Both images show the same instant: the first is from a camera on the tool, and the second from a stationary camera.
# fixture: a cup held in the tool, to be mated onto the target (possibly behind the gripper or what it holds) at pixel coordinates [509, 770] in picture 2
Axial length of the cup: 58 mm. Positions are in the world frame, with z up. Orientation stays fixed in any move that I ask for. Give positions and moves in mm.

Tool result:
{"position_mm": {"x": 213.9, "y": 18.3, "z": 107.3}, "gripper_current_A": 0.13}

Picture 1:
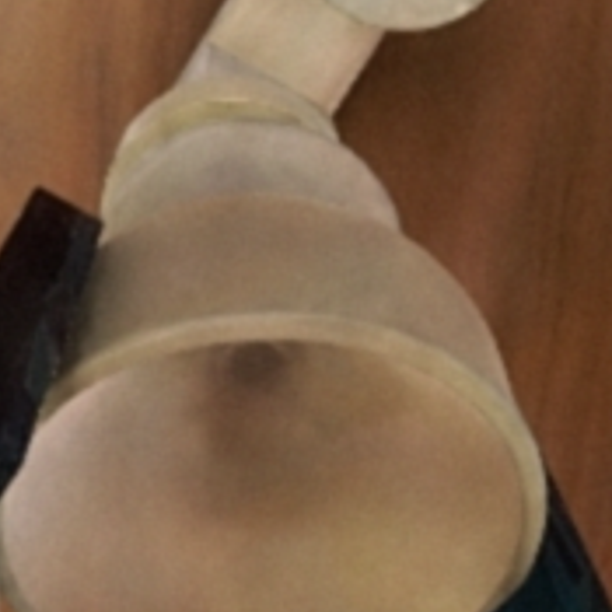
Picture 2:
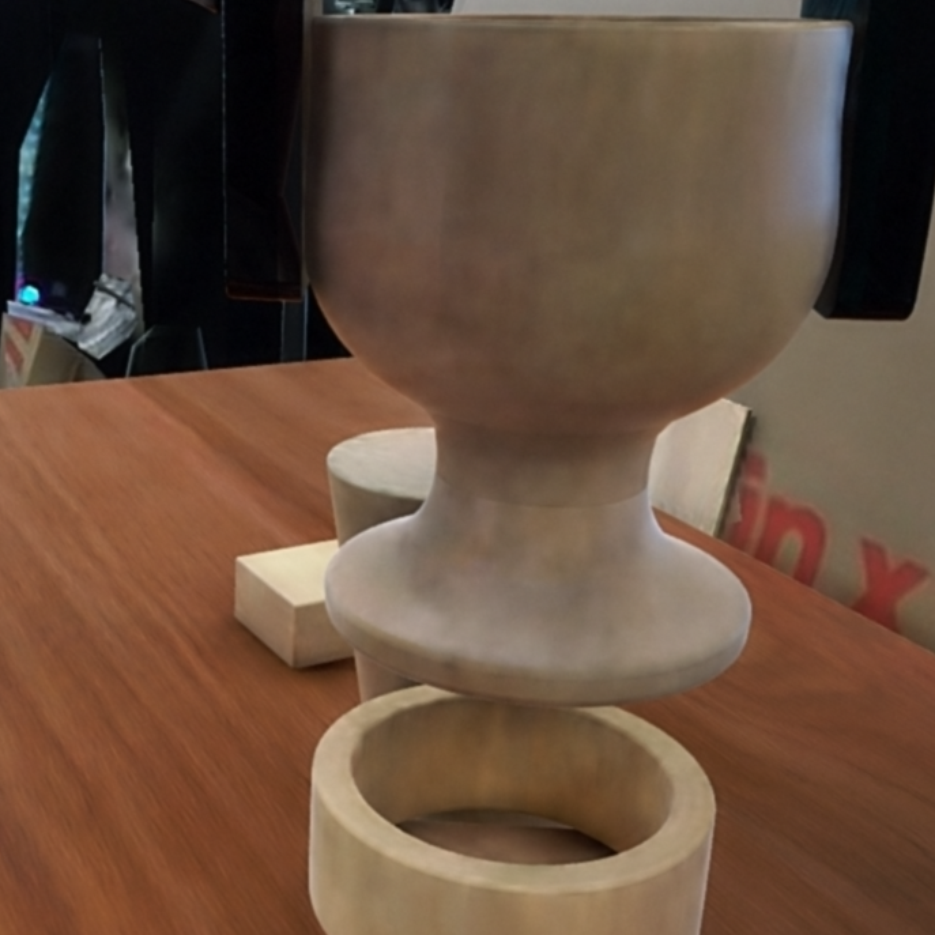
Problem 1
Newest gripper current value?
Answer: 0.13 A
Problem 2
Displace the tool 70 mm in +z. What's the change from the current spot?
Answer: {"x": 0.0, "y": 0.0, "z": 70.0}
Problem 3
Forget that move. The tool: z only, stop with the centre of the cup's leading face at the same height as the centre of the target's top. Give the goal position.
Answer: {"x": 213.9, "y": 18.3, "z": 91.3}
